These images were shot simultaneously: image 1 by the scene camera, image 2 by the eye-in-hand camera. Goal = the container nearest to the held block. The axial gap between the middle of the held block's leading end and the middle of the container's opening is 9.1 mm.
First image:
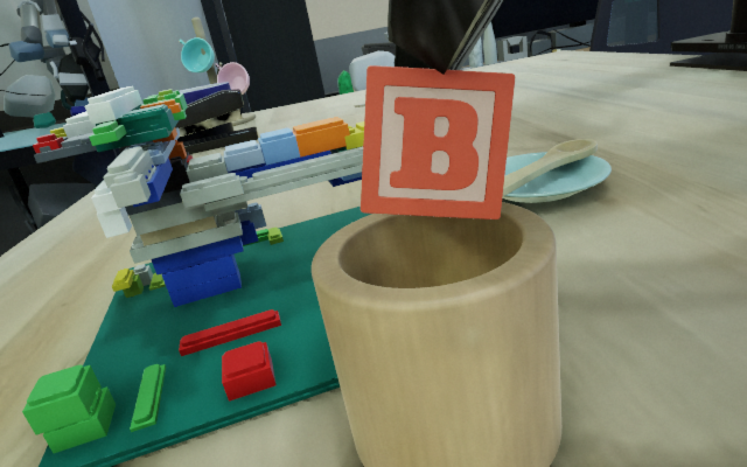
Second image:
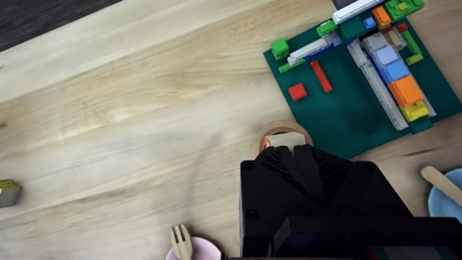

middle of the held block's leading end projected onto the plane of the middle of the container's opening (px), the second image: (282, 149)
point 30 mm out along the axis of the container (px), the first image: (410, 116)
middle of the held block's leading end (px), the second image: (282, 149)

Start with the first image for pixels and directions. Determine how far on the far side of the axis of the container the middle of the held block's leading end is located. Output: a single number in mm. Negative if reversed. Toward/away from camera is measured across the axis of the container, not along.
-0.1
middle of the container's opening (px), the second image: (282, 149)
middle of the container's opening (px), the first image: (427, 240)
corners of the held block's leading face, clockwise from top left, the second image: (264, 136), (296, 131), (300, 161), (268, 166)
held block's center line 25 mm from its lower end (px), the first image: (430, 95)
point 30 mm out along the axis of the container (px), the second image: (282, 148)
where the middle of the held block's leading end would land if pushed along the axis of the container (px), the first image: (427, 240)

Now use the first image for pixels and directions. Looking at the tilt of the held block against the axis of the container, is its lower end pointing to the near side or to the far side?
near side

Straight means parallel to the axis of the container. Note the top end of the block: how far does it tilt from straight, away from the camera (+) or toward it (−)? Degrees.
12°

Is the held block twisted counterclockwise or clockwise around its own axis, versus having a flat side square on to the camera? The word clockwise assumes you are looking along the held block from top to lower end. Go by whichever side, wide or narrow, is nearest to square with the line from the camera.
counterclockwise
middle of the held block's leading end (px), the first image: (422, 205)
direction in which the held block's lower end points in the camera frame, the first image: [-0.05, 0.98, 0.21]

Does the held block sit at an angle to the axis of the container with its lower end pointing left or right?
left

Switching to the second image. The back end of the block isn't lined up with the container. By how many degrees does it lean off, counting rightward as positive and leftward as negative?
+12°
